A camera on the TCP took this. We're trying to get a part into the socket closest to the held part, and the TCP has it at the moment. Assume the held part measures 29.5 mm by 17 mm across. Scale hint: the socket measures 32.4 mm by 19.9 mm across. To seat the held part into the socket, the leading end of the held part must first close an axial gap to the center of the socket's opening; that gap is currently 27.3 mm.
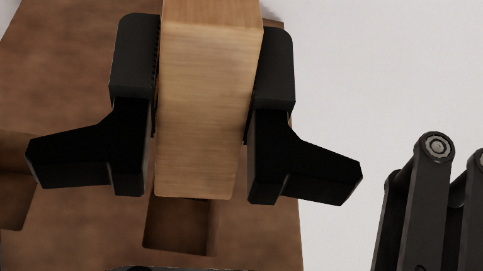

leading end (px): (193, 151)
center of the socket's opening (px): (184, 202)
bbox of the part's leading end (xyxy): [153, 108, 231, 201]
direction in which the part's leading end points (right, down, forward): [-0.14, 0.71, 0.69]
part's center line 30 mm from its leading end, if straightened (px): (219, 53)
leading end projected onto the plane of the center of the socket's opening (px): (176, 216)
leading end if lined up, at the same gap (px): (202, 137)

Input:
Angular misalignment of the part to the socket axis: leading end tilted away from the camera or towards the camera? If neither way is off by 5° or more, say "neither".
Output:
neither

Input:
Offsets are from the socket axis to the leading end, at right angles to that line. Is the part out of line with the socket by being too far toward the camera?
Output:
Yes

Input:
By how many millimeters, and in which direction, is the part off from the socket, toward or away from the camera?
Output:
5.2 mm toward the camera

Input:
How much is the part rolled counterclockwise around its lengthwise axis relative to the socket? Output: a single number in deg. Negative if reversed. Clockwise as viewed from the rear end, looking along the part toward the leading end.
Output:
+3

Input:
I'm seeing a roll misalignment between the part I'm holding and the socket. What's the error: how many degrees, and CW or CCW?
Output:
3° CCW

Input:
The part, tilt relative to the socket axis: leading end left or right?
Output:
right

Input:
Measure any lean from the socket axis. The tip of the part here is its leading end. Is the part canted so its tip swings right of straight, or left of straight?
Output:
Right

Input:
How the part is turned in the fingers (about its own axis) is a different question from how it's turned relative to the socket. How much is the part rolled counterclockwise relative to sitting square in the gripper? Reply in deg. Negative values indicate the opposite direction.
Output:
+1
